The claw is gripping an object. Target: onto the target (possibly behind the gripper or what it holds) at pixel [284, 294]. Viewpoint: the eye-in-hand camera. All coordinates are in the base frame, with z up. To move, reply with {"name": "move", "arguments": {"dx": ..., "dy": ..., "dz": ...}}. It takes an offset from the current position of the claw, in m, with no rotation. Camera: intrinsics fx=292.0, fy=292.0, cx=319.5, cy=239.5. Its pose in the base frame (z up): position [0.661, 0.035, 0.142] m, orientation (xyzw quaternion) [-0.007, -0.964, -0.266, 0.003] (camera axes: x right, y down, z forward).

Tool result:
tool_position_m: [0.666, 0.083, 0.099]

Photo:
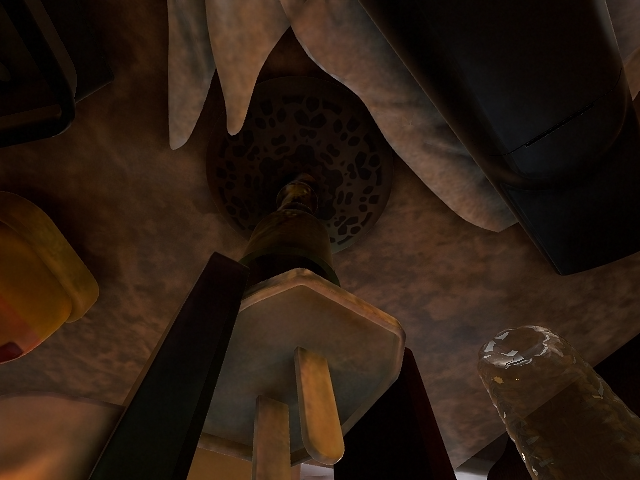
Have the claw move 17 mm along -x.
{"name": "move", "arguments": {"dx": -0.017, "dy": 0.000, "dz": 0.000}}
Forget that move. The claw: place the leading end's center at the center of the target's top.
{"name": "move", "arguments": {"dx": 0.004, "dy": 0.002, "dz": -0.024}}
